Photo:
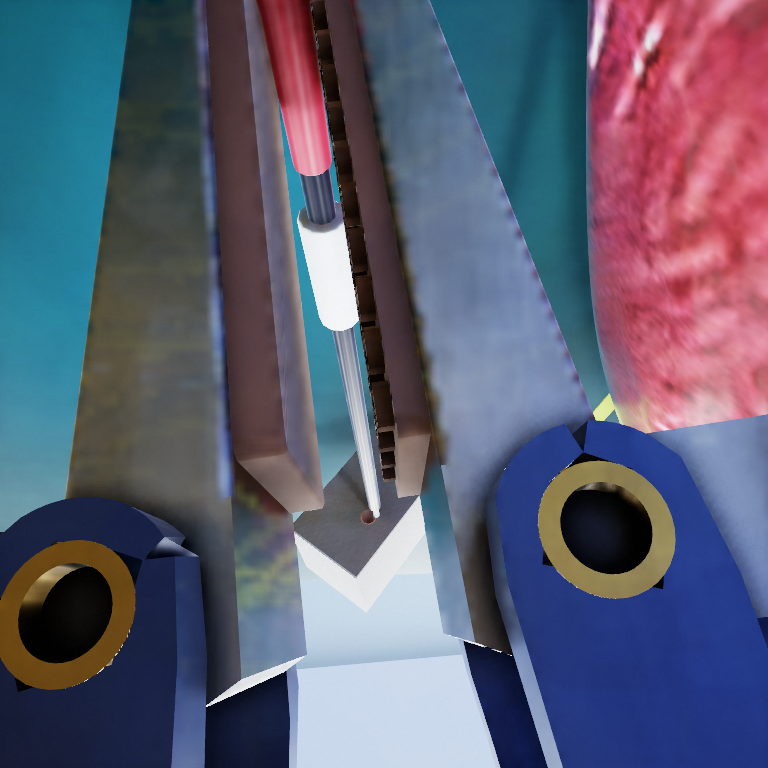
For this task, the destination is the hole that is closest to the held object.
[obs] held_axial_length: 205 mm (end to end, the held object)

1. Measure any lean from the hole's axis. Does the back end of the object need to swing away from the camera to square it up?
Yes

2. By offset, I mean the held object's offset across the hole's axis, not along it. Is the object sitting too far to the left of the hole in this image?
No

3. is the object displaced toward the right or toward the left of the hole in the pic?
toward the right

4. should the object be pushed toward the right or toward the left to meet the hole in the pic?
toward the left
